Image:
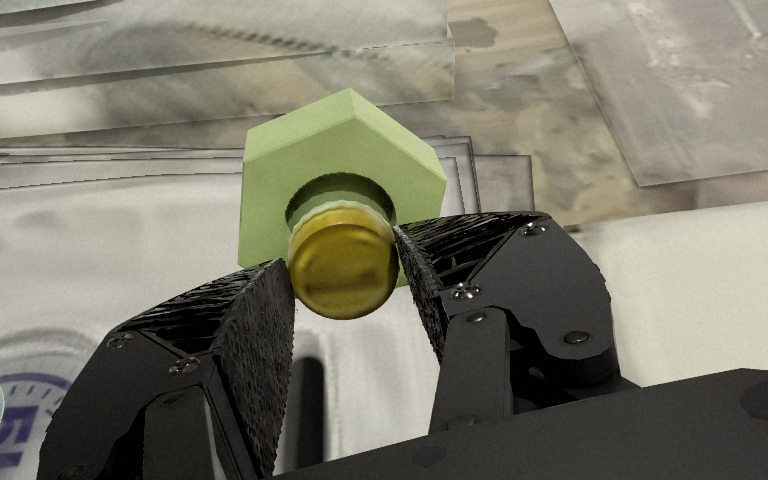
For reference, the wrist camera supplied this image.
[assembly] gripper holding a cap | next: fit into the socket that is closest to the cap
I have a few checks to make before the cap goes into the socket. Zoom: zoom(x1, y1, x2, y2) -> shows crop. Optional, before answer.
zoom(230, 130, 430, 330)
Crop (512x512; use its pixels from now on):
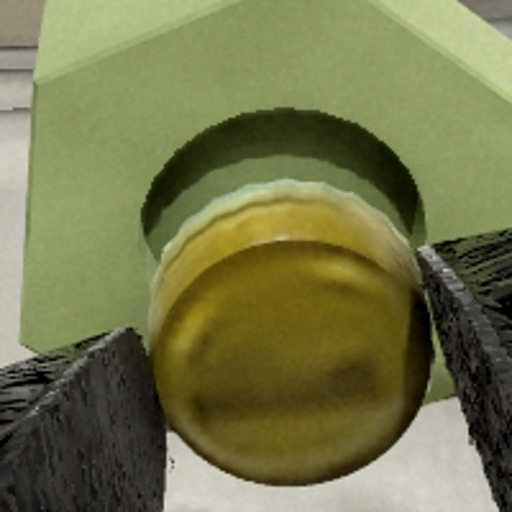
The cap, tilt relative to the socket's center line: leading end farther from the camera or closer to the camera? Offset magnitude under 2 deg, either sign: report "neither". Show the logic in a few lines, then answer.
If it were straight, the cap would be seen about 31° from end-on
It's seen about 25° from end-on
Its back end leans 31 - 25 = 6° closer to the camera, so its leading end points farther from the camera
So: farther
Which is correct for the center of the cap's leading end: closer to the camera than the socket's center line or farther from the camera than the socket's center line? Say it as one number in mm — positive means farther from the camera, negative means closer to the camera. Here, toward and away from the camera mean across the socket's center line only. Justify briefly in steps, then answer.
Leading end at [287, 308], socket at [283, 239]
Gap along the axis ≈ 17.3 mm
Pushed straight in, it lands at [278, 227]
Its miss has a component of 12.5 px closer to the camera
Scale that way ≈ 7.89 px/mm
Offset = 12.5 / 7.89 = 1.6 mm
So: -1.6
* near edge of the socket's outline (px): [268, 108]
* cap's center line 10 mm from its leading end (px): [292, 351]
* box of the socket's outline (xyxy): [137, 107, 427, 361]
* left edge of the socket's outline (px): [138, 256]
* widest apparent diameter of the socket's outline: 290 px
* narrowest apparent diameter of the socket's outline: 252 px
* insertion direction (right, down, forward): [-0.11, -0.50, 0.86]
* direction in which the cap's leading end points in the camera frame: [-0.10, -0.41, 0.91]
